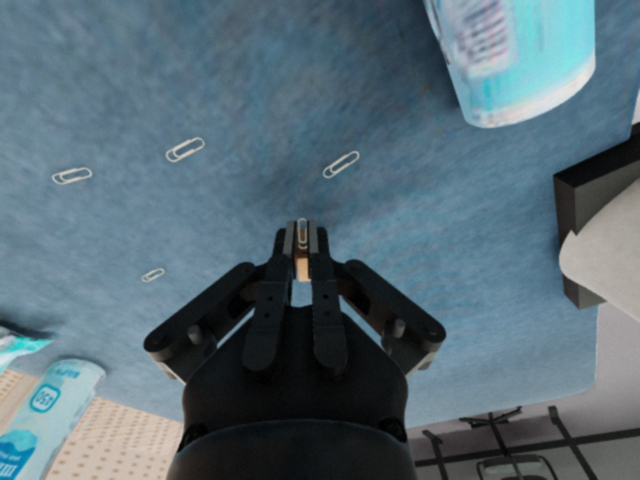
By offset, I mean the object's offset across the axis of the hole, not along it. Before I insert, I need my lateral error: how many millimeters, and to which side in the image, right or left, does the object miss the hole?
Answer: 3.0 mm, left
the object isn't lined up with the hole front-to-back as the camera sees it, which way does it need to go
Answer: forward, toward the camera
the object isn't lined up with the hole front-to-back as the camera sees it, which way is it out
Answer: back, away from the camera
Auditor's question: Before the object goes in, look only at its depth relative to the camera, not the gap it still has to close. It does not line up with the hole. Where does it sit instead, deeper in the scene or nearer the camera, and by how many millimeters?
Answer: Deeper in the scene, 4.6 mm
